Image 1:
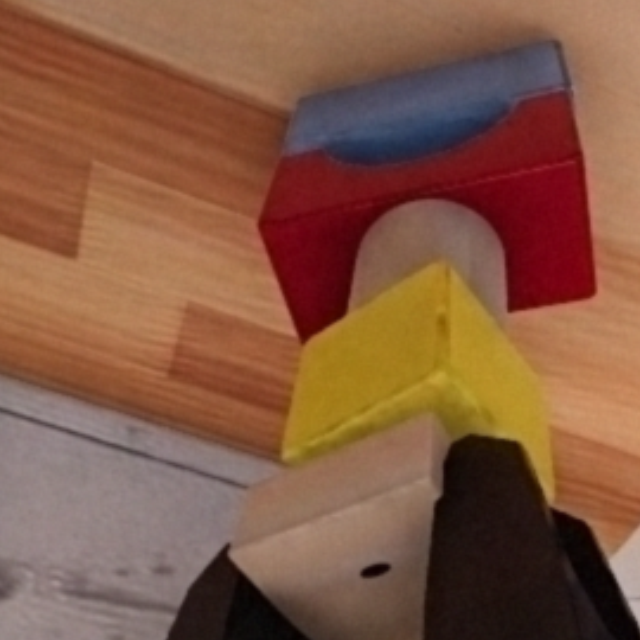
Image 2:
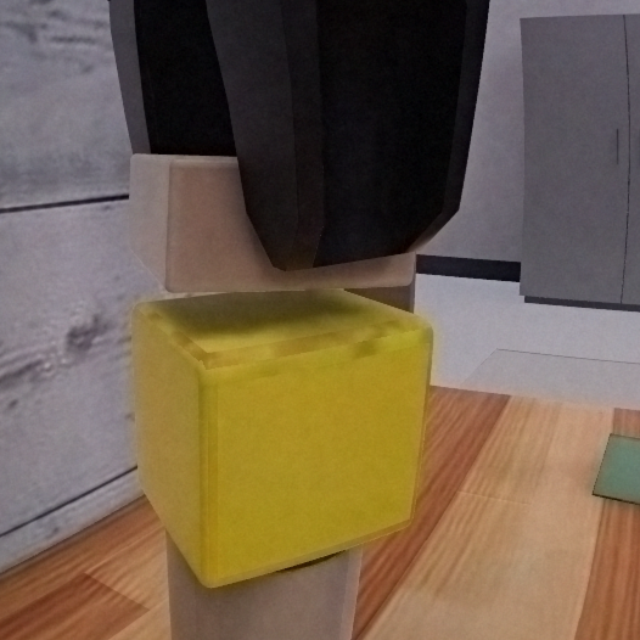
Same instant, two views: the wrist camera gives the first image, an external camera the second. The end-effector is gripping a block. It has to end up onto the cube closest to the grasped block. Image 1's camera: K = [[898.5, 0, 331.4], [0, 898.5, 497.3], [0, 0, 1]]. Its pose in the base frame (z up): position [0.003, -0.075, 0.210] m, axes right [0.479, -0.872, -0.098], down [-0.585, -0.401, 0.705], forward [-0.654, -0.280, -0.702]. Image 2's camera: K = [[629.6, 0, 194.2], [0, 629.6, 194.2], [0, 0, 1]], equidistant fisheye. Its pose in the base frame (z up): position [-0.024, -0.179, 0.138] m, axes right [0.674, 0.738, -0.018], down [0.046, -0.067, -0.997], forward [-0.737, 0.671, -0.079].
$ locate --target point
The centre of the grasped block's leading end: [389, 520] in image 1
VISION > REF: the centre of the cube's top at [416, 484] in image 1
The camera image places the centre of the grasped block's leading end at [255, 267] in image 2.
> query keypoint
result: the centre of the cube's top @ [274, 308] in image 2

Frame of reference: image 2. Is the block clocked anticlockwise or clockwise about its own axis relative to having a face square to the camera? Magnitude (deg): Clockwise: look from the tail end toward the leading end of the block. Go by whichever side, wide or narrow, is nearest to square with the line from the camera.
Anticlockwise, 20°
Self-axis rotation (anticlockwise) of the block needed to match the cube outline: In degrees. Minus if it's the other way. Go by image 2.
6
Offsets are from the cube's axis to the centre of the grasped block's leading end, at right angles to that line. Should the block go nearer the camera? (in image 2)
Yes
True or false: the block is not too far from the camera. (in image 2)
False
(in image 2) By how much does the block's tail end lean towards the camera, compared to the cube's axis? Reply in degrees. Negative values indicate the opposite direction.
-1
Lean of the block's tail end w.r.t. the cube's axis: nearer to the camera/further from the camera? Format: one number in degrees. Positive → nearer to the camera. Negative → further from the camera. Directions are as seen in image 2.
-1
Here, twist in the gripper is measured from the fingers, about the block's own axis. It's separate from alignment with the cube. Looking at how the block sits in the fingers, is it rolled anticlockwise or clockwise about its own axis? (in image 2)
Clockwise
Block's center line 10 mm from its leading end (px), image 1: [383, 571]
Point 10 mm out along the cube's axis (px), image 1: [414, 536]
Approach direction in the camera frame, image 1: [0.10, -0.71, 0.70]
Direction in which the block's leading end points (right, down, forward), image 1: [0.13, -0.67, 0.73]
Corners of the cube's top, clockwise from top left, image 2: [131, 295], [318, 276], [438, 318], [202, 359]
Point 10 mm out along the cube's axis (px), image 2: [274, 228]
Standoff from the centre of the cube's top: 4 mm
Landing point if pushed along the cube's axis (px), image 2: [255, 300]
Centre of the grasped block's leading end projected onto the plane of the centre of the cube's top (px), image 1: [391, 498]
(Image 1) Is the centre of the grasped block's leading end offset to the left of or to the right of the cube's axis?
Left
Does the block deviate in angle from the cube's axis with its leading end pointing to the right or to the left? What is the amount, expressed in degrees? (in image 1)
Right, 2°
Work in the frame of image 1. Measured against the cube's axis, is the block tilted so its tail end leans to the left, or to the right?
Left
